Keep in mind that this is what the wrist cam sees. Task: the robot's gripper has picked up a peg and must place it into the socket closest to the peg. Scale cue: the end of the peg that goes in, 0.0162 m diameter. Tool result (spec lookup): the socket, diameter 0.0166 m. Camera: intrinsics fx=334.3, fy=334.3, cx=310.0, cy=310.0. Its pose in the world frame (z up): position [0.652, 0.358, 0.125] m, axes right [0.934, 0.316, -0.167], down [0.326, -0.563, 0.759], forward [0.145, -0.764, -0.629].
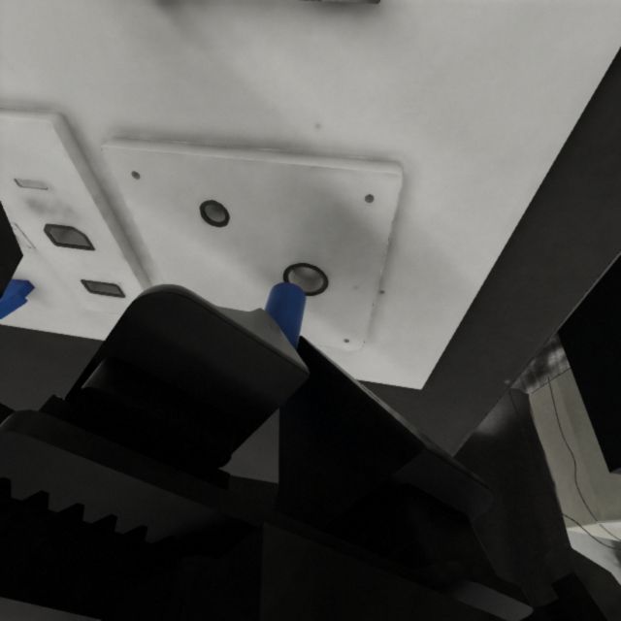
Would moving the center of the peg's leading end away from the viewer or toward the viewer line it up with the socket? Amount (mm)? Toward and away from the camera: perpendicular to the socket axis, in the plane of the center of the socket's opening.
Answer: Away, 3.7 mm

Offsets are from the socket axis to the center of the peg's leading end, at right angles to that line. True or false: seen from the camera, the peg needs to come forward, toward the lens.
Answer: False

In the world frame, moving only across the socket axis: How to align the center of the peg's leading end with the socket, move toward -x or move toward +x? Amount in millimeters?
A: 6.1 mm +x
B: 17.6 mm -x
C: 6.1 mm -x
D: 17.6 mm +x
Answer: A

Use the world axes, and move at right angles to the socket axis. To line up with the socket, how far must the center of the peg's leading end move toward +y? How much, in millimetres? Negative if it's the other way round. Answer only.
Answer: -3.0

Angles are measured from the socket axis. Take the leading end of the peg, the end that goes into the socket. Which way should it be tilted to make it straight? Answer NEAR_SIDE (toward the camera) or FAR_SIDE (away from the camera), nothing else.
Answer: NEAR_SIDE

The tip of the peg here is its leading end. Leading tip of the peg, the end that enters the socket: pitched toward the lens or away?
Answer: Away

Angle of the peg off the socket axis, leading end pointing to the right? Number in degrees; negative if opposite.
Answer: -1

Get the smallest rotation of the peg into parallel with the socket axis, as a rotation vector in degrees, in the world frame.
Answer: [10, 0, 0]

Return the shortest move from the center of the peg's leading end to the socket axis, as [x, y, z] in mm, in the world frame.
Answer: [6.1, -3.0, 0.0]

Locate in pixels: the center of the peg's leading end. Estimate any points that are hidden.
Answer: (288, 296)

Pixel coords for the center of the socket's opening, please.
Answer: (305, 280)

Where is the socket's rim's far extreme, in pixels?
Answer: (302, 291)

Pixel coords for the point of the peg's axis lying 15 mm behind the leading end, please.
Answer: (281, 319)

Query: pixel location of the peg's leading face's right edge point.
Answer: (306, 301)

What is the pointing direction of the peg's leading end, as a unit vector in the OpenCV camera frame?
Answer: [0.11, -0.64, 0.76]

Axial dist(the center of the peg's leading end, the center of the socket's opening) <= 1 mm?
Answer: No

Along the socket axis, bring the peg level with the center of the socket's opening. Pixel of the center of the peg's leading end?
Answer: (295, 271)
